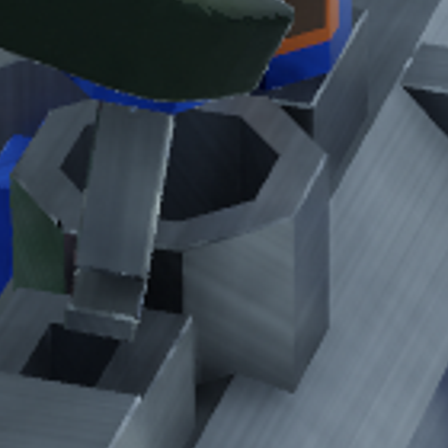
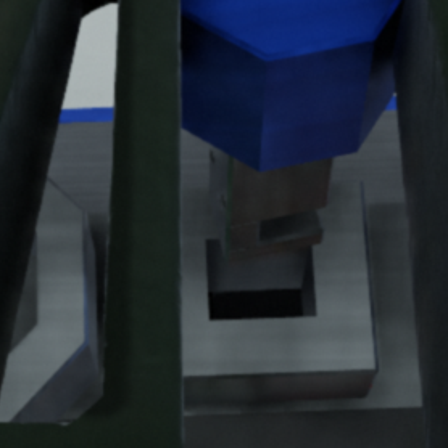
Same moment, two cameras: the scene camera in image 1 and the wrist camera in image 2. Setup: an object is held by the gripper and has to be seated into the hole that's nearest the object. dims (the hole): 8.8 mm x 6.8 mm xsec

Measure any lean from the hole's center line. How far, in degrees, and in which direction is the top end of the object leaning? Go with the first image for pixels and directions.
8° to the right

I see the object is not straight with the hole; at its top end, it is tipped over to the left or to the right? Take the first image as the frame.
It is tipped to the right.

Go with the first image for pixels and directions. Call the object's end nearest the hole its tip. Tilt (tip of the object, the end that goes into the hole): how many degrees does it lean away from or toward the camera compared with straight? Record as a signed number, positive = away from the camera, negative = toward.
4°

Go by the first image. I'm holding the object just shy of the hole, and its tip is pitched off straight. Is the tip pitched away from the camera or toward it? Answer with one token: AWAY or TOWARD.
AWAY

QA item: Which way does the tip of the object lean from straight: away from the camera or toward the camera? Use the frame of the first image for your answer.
The tip leans 4° away from the camera.

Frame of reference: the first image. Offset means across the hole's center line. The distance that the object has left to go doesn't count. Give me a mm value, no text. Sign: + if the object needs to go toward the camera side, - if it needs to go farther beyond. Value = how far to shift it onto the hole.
-1.5

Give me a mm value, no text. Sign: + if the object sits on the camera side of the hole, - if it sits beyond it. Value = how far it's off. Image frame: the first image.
1.5

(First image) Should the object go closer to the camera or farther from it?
Farther

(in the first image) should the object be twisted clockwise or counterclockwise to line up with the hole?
clockwise

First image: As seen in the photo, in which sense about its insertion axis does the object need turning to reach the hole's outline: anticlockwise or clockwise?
clockwise

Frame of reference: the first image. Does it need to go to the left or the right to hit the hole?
left

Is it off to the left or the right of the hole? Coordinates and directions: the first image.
right
